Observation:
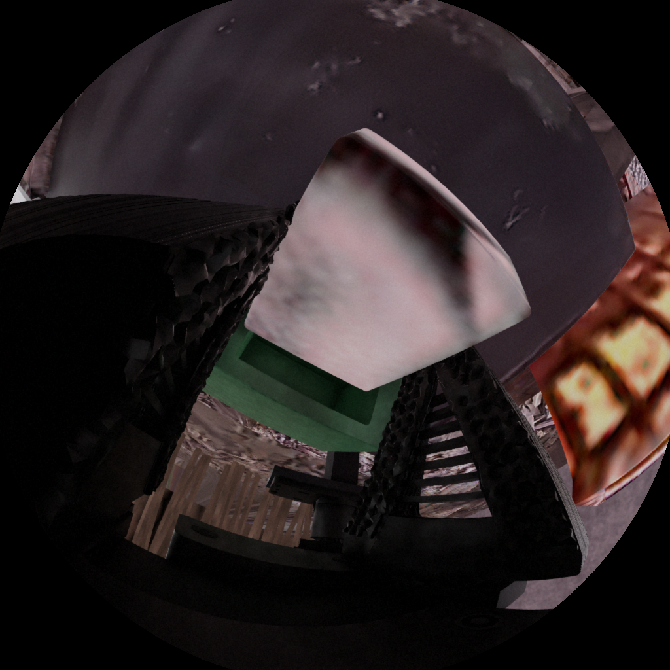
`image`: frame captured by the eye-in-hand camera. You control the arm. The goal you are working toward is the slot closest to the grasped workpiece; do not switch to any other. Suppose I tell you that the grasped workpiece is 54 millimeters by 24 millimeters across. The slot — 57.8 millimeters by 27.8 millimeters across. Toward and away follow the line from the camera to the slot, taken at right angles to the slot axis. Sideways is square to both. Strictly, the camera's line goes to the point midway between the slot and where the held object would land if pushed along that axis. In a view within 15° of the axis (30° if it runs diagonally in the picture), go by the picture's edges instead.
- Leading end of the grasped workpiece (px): [317, 338]
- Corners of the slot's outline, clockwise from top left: [269, 298], [384, 368], [369, 426], [233, 355]
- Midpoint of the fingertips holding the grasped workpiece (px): [371, 281]
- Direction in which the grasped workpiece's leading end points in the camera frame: [-0.48, 0.40, 0.78]
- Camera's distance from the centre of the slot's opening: 9.2 cm
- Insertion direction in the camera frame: [-0.47, 0.40, 0.79]
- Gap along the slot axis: 1.6 mm
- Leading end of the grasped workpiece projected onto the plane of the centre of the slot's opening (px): [315, 339]
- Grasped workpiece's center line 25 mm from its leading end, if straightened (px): [351, 306]

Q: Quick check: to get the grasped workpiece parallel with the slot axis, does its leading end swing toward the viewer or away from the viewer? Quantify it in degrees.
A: 1° away

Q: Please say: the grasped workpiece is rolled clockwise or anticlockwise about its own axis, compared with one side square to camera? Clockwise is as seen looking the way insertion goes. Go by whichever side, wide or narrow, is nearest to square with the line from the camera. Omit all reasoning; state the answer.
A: Anticlockwise

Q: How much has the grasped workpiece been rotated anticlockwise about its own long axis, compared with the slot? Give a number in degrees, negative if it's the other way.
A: 3

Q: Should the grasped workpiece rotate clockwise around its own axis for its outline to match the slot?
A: Yes

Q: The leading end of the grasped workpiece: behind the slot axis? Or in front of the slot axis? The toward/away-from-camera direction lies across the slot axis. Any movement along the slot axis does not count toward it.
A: Behind
